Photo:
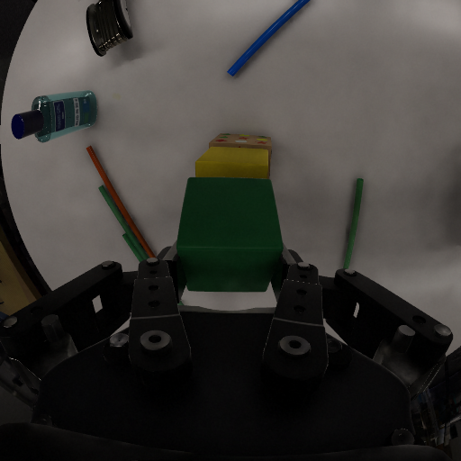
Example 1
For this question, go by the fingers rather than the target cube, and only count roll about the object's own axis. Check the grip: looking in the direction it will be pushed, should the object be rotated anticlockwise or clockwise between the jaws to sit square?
It should be rotated anticlockwise between the jaws.
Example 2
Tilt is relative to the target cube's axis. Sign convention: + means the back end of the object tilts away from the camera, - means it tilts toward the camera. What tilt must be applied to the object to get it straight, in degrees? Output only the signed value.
-17
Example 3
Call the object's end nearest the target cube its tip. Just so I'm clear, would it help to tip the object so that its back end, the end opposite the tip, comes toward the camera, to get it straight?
Yes
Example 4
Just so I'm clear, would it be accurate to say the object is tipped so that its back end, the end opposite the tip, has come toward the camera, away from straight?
No
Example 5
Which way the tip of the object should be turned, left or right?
It should be turned to the right.
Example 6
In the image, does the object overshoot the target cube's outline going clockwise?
Yes.
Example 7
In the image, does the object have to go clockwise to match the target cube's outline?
No.
